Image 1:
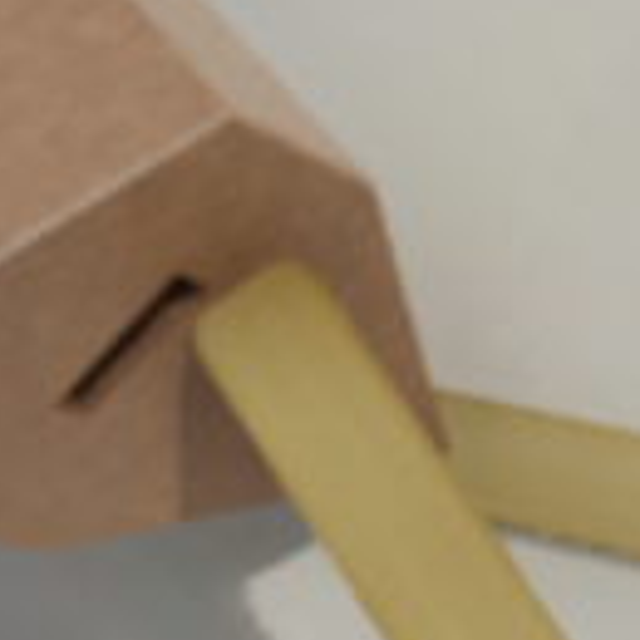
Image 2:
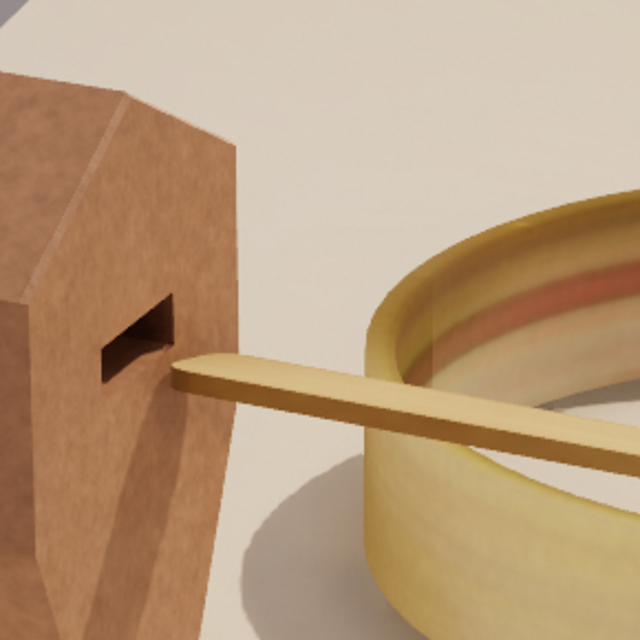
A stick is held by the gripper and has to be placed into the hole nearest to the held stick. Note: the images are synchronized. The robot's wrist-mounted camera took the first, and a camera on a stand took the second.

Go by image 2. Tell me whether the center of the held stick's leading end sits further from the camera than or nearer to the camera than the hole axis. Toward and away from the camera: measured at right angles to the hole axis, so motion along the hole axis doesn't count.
Further
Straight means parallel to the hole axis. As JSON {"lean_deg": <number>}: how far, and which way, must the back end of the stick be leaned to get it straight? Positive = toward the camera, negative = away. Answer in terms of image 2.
{"lean_deg": -6}
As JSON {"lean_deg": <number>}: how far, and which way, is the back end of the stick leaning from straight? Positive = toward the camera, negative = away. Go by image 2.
{"lean_deg": 6}
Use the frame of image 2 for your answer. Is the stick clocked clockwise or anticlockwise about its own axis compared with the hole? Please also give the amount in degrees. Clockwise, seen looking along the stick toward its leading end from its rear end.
Clockwise, 13 degrees
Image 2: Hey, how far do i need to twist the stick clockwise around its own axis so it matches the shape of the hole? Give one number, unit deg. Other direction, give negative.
-13
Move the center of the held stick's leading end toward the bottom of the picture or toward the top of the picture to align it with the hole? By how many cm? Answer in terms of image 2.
Up, 0.09 cm
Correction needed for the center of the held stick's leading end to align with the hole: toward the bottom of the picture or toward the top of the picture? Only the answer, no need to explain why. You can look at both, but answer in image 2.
Up
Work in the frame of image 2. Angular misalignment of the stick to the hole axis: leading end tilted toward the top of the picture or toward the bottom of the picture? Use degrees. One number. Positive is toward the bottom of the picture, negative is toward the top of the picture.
-1
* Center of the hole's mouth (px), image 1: (131, 347)
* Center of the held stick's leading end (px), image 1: (242, 291)
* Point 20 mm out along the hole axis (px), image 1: (309, 558)
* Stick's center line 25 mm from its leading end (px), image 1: (433, 577)
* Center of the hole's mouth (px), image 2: (137, 347)
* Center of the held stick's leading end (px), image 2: (189, 368)
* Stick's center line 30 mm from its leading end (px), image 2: (532, 432)
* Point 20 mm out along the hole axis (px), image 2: (380, 389)
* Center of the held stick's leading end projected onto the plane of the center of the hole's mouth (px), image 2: (180, 367)
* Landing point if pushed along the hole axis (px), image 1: (235, 283)
